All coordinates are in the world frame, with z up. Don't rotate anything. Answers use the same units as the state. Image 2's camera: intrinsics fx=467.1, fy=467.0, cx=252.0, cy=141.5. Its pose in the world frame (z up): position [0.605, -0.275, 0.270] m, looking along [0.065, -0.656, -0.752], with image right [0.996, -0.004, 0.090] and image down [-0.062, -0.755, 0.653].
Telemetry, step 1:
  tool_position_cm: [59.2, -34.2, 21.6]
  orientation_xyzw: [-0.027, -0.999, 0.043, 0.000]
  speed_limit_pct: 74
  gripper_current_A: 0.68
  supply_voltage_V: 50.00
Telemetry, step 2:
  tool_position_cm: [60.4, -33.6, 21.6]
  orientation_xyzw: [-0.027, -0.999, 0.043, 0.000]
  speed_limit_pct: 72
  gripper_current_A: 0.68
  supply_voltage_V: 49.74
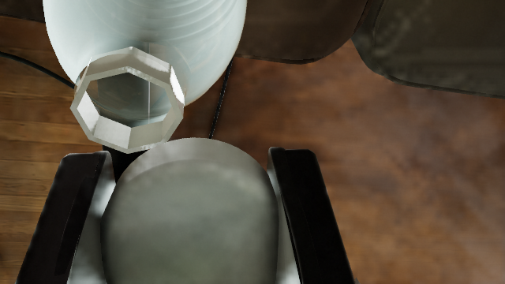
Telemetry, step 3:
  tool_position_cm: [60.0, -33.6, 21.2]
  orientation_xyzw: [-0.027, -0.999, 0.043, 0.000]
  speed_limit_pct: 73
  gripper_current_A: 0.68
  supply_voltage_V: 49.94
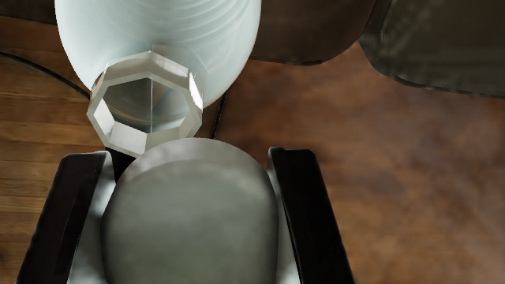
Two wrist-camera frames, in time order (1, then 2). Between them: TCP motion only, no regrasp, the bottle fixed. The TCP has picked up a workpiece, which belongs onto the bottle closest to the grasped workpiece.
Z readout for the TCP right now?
21.2 cm
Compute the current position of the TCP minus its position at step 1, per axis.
[0.8, 0.6, -0.4]
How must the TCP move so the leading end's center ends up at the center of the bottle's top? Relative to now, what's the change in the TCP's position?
[-1.1, 0.0, -2.8]
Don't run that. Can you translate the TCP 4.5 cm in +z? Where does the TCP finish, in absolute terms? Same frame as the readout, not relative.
[60.0, -33.6, 25.7]
